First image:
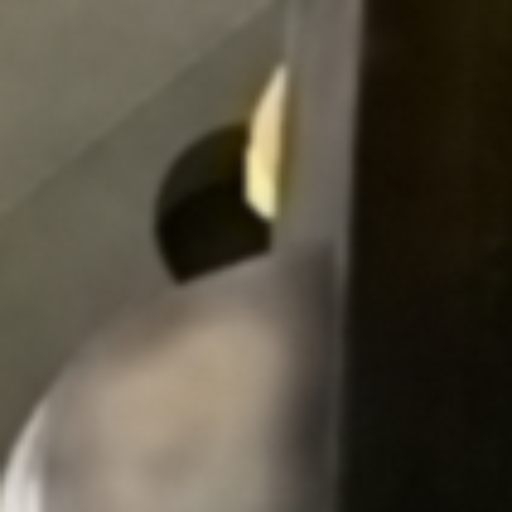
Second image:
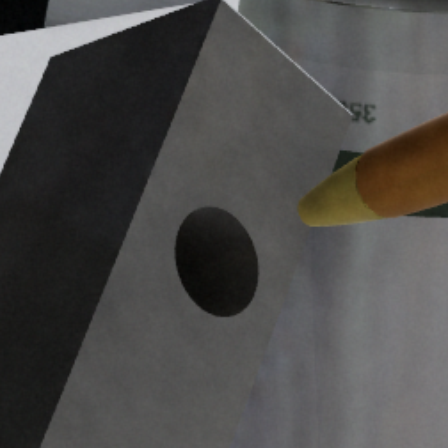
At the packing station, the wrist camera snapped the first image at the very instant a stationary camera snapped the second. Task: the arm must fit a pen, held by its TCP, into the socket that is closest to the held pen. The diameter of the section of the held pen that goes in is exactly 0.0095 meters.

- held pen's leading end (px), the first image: (277, 190)
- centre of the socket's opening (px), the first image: (255, 218)
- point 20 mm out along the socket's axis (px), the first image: (278, 145)
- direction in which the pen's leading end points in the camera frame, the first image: [-0.29, 0.36, 0.89]
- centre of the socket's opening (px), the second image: (217, 261)
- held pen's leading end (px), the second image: (309, 211)
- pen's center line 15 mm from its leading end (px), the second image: (381, 183)
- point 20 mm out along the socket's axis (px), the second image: (321, 231)
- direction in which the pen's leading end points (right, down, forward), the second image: [-0.59, 0.22, 0.78]
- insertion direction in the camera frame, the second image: [-0.68, 0.20, 0.71]
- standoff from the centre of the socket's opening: 0.0190 m
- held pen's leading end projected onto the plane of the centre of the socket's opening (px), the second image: (210, 240)
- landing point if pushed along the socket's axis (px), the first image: (254, 257)

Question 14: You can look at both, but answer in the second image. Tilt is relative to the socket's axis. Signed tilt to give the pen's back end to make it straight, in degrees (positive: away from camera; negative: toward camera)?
+6°

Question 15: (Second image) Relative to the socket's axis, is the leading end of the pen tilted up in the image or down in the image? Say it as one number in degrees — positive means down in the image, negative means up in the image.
3

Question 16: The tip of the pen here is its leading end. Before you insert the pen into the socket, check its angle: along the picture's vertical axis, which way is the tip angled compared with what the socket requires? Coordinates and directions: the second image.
Down
